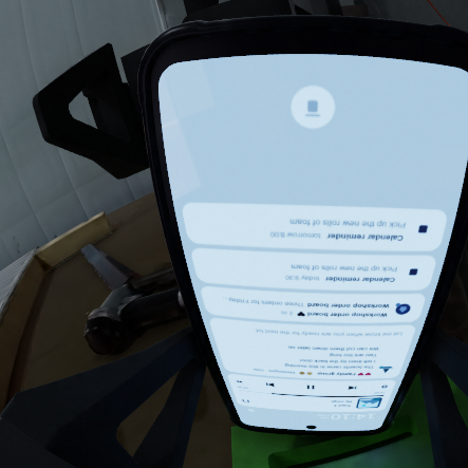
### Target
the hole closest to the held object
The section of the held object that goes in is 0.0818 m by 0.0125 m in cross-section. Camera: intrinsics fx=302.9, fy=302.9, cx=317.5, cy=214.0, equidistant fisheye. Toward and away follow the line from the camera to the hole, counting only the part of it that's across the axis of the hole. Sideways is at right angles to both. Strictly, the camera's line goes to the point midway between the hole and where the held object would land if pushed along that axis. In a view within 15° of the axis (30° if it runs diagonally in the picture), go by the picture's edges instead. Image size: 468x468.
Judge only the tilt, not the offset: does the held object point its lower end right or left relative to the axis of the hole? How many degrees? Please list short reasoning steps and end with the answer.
Lower end at (311, 428)
50 mm back along its center line: (311, 383)
If it were straight, that would be at (280, 384)
The difference has a component of 26.9 px right
At about 2.4 px/mm, that's 26.9 / 2.4 = 11.2 mm
Its tail end leans asin(11.2 / 50) = 13° that way, so its lower end points left
Answer: left, 13°
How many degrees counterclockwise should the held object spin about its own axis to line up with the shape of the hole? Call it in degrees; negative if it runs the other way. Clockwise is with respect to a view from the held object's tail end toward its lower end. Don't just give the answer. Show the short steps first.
Across its lower end, its midline runs from (248, 423) to (374, 427)
Matched to the hole, that would run from (248, 434) to (372, 416)
So it's rolled about 13° clockwise
Answer: 13
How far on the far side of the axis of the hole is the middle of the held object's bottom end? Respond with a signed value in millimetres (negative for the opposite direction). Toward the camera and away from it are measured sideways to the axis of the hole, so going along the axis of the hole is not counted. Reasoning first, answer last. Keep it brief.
Lower end at (311, 428), hole at (341, 447)
Gap along the axis ≈ 10.5 mm
Pushed straight in, it lands at (316, 434)
Its miss has a component of 24.6 px away from the camera
Scale that way ≈ 1.59 px/mm
Offset = 24.6 / 1.59 = 15.5 mm
Answer: 15.5
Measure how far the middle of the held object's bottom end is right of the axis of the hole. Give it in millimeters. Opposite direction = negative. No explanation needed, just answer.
-7.1
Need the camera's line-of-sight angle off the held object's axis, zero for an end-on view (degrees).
23°
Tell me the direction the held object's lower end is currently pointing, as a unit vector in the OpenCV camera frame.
[-0.02, 0.89, 0.45]
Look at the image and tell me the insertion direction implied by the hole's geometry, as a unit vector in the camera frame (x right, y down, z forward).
[0.24, 0.86, 0.44]
